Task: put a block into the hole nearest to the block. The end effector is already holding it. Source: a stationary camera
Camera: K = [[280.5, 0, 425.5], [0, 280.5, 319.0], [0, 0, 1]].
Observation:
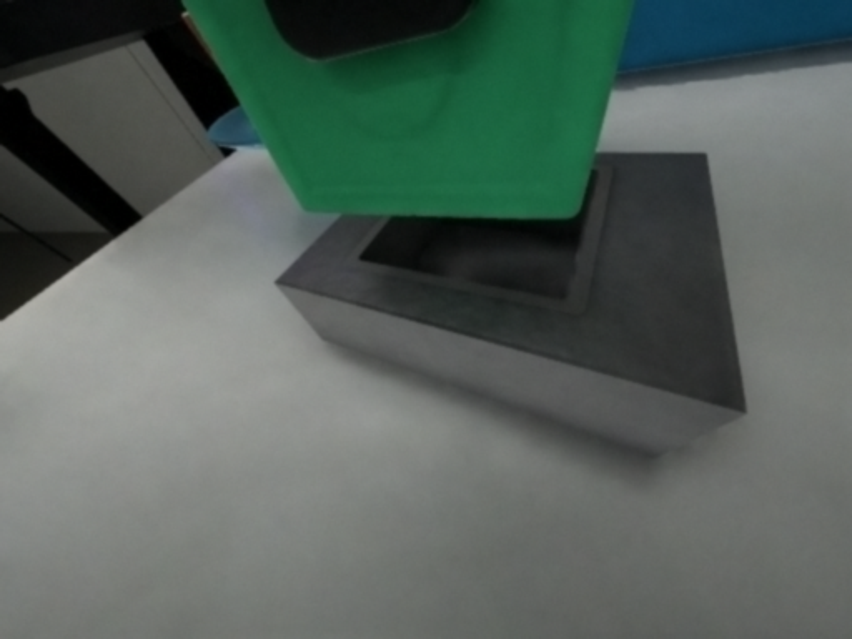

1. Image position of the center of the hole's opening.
(482, 212)
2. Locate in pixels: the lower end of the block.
(456, 152)
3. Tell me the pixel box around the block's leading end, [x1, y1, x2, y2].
[301, 97, 592, 225]
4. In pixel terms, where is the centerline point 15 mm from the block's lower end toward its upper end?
(446, 69)
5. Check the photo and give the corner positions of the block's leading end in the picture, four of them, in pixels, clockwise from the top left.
(301, 215), (400, 119), (592, 97), (577, 225)
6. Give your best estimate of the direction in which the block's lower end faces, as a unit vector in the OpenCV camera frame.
[0.20, 0.62, 0.76]
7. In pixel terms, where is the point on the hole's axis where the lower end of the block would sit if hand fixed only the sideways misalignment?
(480, 136)
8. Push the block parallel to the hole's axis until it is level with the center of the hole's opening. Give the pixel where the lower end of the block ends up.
(462, 228)
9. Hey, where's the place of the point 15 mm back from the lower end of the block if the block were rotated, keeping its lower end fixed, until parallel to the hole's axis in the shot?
(448, 69)
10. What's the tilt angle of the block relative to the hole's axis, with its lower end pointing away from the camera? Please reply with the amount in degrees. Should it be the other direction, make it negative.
-0.9
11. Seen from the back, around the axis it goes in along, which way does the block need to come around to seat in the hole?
Clockwise
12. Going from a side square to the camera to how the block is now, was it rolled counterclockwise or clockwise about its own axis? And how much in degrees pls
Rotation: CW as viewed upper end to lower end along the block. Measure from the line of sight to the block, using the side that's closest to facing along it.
clockwise, 19.9 degrees
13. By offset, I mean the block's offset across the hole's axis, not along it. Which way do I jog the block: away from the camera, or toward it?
away
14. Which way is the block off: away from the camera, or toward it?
toward
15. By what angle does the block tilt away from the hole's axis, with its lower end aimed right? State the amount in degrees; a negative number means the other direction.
1.3
